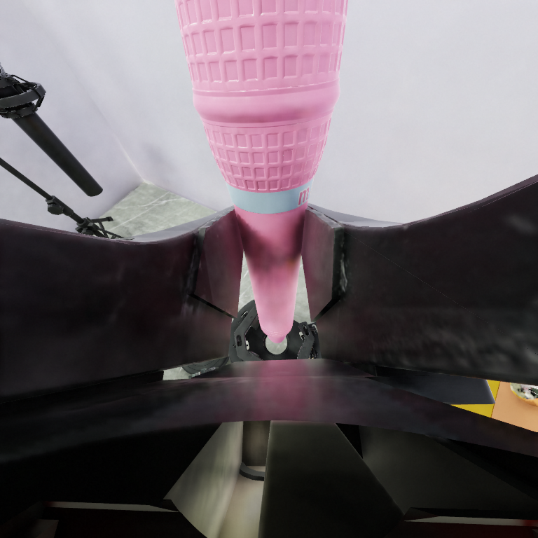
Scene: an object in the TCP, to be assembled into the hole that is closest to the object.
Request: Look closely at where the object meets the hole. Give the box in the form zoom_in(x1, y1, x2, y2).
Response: zoom_in(230, 270, 330, 370)
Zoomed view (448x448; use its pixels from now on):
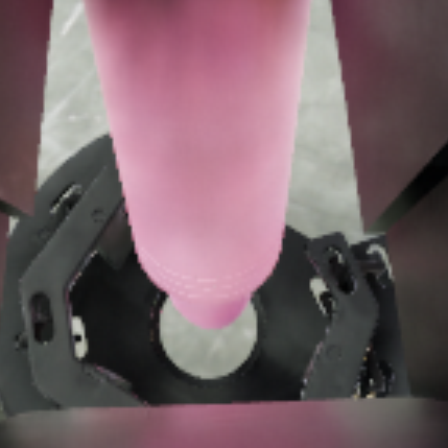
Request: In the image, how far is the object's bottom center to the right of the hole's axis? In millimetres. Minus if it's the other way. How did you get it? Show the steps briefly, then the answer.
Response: Bottom at (211, 298), hole at (206, 324)
Gap along the axis ≈ 28.7 mm
Pushed straight in, it lands at (212, 313)
Its miss has a component of 6.5 px to the right
Scale that way ≈ 3.59 px/mm
Offset = 6.5 / 3.59 = 1.8 mm
Final answer: +1.8
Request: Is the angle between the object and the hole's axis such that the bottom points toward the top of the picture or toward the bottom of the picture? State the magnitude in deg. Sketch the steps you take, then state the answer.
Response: Bottom at (211, 298)
50 mm back along its center line: (206, 202)
If it were straight, that would be at (207, 260)
The difference has a component of 60.2 px toward the top of the picture
At about 5.06 px/mm, that's 60.2 / 5.06 = 11.9 mm
Its tail end leans asin(11.9 / 50) = 14° that way, so its bottom points toward the bottom of the picture
Final answer: Down, 14 degrees
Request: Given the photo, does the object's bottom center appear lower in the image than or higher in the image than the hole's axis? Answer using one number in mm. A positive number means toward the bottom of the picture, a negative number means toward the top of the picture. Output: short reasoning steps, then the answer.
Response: Bottom at (211, 298), hole at (206, 324)
Gap along the axis ≈ 28.7 mm
Pushed straight in, it lands at (212, 313)
Its miss has a component of 10.5 px toward the top of the picture
Scale that way ≈ 3.82 px/mm
Offset = 10.5 / 3.82 = 2.7 mm
Final answer: -2.7
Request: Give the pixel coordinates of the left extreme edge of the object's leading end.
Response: (177, 298)
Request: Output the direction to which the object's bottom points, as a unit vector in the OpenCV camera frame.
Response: [0.05, 0.66, 0.75]
